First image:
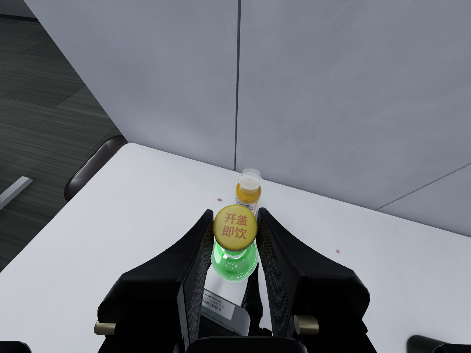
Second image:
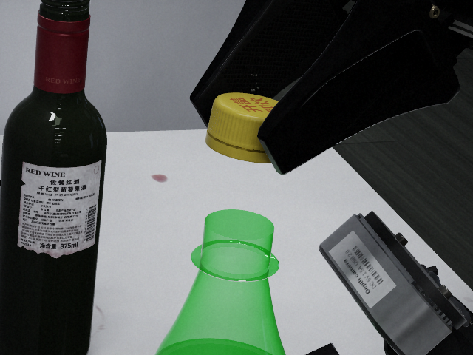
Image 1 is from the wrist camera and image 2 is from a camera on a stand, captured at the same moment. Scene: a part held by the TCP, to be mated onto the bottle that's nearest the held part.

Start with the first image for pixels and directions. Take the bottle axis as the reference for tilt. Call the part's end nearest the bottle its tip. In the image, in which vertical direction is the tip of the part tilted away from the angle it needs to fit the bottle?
Up

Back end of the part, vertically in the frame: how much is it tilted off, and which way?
6°, down

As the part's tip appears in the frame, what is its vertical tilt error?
Tip tilted up
